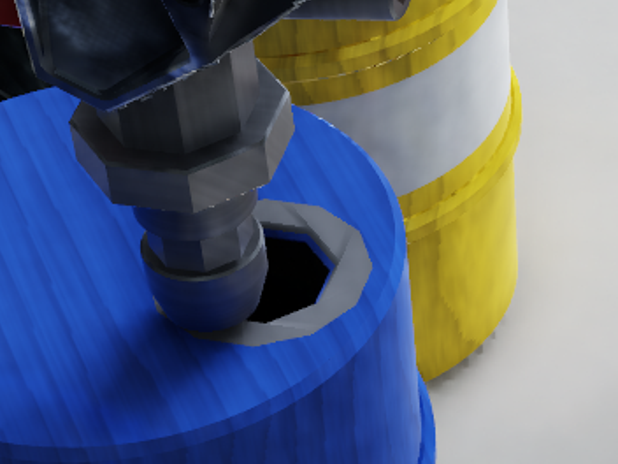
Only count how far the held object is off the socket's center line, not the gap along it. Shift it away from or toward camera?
Away
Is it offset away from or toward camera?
Toward
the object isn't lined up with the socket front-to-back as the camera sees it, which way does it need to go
back, away from the camera
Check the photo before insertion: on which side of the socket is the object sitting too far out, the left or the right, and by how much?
The left, 5.1 mm
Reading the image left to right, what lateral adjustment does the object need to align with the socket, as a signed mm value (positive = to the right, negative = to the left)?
+5.1 mm
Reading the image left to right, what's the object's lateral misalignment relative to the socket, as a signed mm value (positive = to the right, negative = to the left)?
-5.1 mm
